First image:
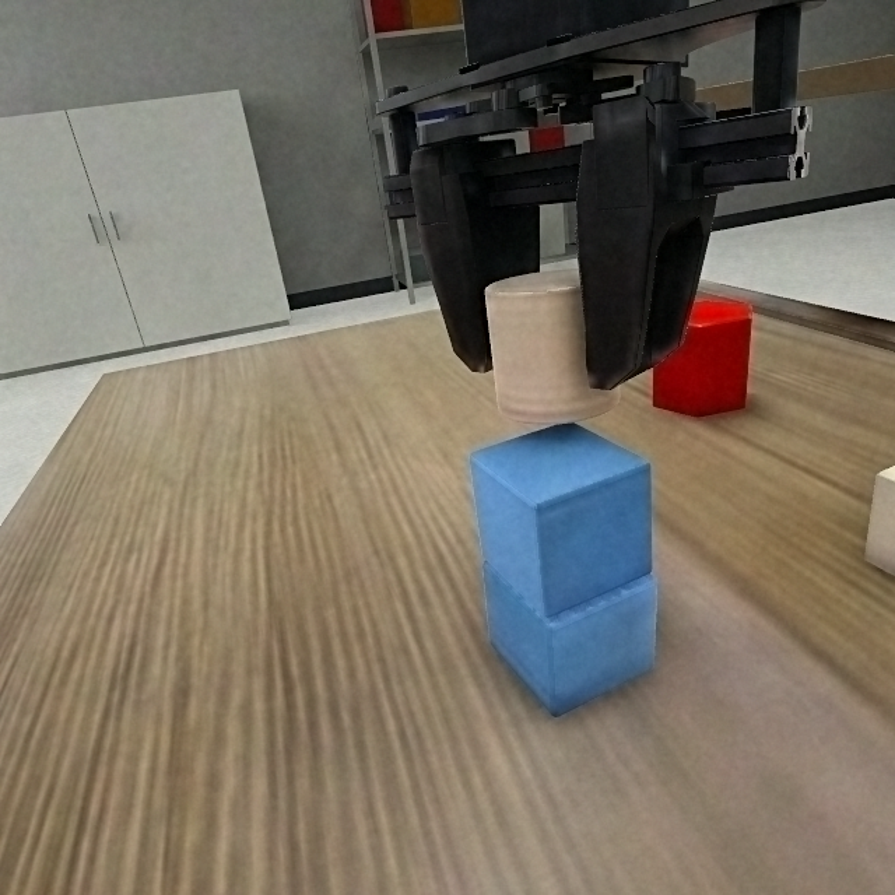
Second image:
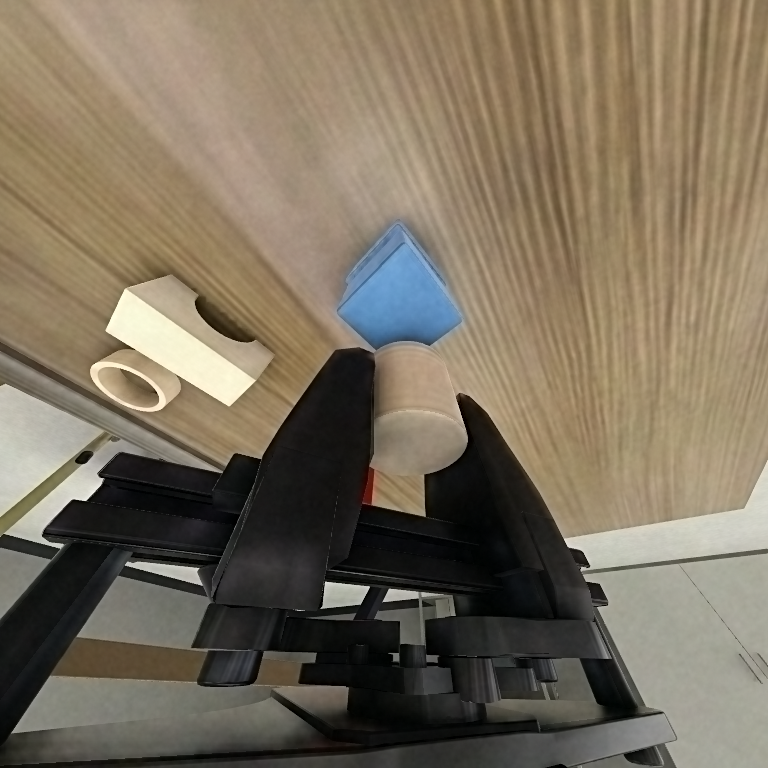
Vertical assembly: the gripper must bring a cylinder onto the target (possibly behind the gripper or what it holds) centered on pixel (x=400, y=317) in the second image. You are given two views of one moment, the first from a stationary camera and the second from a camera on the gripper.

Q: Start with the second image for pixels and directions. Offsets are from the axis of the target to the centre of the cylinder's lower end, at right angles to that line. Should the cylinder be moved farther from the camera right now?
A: No
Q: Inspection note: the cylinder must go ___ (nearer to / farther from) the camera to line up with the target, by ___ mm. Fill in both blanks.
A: Nearer to, 20 mm
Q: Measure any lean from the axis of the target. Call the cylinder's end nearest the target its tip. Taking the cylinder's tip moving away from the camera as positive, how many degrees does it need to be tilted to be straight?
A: 3°
